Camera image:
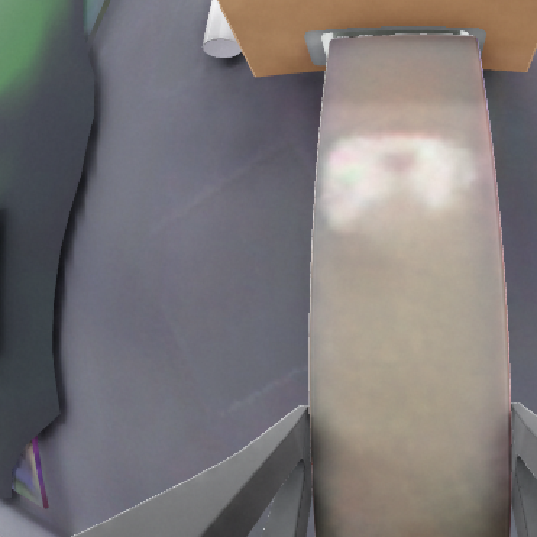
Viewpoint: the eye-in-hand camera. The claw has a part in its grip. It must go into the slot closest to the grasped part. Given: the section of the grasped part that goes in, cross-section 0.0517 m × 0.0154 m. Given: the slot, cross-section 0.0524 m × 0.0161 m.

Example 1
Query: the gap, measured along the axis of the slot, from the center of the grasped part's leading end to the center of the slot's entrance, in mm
3 mm

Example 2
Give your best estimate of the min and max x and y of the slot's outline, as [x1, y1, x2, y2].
[320, 31, 469, 62]

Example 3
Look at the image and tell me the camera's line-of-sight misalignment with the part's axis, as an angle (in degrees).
46°

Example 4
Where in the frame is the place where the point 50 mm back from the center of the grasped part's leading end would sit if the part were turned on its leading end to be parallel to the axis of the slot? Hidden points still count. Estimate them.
[402, 167]

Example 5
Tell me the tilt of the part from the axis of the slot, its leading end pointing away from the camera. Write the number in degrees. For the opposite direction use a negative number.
1

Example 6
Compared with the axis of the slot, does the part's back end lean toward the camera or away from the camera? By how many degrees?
toward, 1°

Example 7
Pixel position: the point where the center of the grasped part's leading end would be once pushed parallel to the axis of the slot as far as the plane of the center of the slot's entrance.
[403, 41]

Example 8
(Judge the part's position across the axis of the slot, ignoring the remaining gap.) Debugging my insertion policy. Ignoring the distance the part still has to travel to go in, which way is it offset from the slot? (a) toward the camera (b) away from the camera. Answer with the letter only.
a

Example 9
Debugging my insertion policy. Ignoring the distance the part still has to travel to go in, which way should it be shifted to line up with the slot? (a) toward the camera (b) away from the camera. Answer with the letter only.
b

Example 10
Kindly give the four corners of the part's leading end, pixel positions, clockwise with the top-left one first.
[329, 35], [477, 33], [472, 61], [335, 62]

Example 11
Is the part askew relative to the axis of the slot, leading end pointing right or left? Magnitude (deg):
left, 1°

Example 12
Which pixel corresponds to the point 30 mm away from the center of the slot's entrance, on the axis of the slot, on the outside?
[393, 110]

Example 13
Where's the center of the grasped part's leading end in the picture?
[403, 46]

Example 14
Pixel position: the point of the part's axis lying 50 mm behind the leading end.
[404, 166]

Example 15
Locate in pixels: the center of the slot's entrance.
[395, 45]

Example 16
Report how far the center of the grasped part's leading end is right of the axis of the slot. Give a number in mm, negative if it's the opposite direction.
3

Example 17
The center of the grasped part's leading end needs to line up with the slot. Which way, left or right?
left

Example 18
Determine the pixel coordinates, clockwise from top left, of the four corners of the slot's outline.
[320, 33], [469, 31], [464, 60], [327, 62]

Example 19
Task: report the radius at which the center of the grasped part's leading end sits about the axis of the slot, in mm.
4 mm
